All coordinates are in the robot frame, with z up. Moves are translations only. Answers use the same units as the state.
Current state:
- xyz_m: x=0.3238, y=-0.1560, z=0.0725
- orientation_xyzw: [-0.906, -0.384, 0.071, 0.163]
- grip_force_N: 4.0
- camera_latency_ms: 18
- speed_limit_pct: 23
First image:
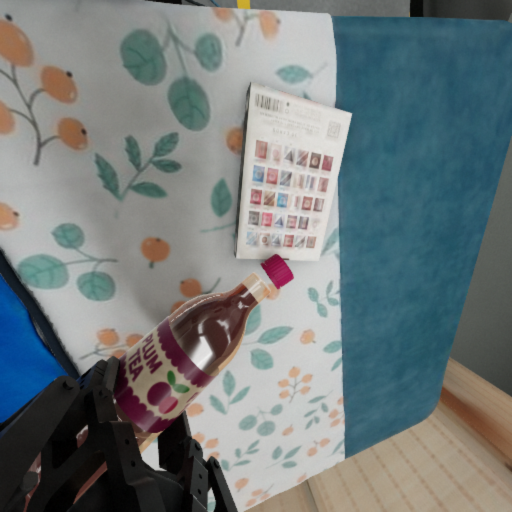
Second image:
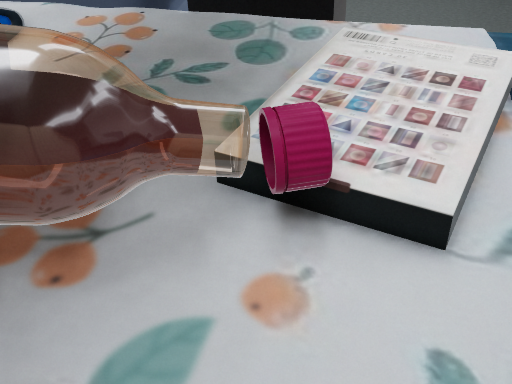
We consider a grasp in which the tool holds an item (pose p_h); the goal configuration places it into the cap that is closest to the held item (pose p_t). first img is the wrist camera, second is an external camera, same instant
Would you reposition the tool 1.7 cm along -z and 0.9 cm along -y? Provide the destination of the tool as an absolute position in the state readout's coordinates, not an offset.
x=0.3238, y=-0.1650, z=0.0555
